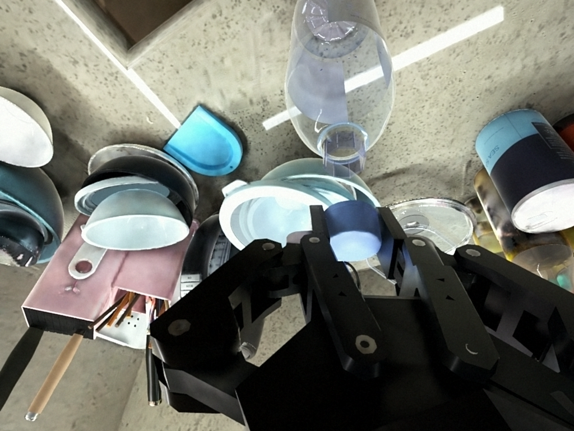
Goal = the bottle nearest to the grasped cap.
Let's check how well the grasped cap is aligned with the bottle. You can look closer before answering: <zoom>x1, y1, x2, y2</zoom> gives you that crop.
<zoom>270, 150, 430, 310</zoom>
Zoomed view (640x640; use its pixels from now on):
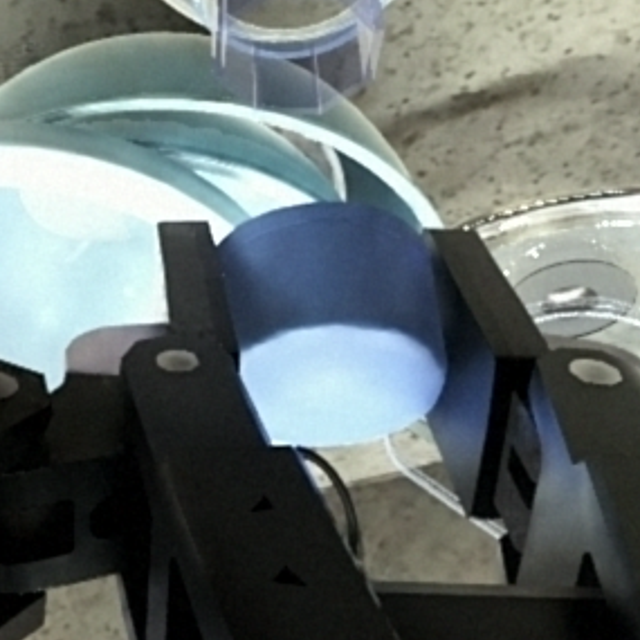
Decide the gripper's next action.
Move the grasped cap 13.4 mm towards the camera. Then slide it straight on.
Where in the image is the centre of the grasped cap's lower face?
[315, 273]
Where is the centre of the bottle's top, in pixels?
[296, 53]
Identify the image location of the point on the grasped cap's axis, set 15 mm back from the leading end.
[325, 366]
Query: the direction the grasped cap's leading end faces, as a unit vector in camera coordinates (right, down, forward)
[0.04, -0.78, 0.62]
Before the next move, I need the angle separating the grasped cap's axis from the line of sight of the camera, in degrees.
52.3°
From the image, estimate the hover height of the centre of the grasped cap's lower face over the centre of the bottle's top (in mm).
29.4 mm
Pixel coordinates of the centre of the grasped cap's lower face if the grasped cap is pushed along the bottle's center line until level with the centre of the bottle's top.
[303, 122]
